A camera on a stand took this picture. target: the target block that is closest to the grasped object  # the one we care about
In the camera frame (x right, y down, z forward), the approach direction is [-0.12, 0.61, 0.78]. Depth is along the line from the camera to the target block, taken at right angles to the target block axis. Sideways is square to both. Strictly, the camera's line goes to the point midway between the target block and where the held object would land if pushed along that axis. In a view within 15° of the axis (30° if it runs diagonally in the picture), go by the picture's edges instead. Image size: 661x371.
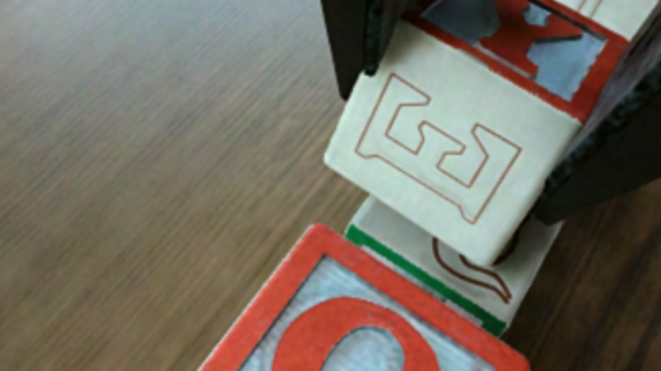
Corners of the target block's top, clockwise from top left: [431, 107], [578, 193], [509, 327], [347, 222]
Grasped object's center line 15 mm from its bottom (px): [474, 102]
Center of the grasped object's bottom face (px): [436, 169]
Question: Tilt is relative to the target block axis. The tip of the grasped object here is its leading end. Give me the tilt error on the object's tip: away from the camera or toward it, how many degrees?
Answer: Toward the camera, 16°
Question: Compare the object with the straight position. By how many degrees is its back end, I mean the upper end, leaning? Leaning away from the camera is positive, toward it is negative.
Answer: +16°
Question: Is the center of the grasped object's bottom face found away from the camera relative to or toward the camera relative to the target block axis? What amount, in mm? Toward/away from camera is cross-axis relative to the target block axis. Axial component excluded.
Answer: Away, 0.4 mm
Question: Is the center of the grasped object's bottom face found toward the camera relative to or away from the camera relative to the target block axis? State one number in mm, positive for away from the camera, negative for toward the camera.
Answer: 0.4
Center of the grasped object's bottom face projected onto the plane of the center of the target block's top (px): [428, 184]
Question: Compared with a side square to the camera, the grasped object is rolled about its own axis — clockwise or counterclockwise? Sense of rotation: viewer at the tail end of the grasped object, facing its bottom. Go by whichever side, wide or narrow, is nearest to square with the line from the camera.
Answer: Clockwise
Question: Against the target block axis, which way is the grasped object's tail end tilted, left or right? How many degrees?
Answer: Right, 1°
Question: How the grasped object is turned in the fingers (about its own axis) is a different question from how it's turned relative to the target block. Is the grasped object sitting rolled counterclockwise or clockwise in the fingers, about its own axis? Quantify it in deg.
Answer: Clockwise, 1°
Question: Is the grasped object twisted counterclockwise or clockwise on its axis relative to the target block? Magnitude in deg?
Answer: Clockwise, 1°
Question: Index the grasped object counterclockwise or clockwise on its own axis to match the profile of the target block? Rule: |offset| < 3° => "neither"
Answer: neither
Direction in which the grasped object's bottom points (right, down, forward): [-0.27, 0.75, 0.60]
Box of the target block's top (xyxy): [347, 107, 578, 327]
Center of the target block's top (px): [467, 207]
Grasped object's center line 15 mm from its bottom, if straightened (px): [463, 116]
